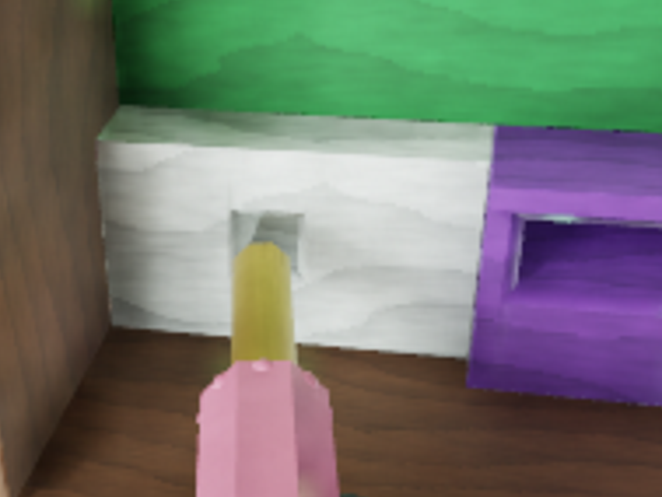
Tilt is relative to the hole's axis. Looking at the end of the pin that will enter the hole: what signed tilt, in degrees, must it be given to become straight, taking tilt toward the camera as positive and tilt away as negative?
4°
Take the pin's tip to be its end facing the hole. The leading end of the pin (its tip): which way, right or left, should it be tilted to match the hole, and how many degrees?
Right, 10°
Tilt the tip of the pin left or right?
Right
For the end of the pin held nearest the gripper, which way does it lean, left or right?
right
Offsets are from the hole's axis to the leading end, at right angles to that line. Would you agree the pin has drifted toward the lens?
Yes
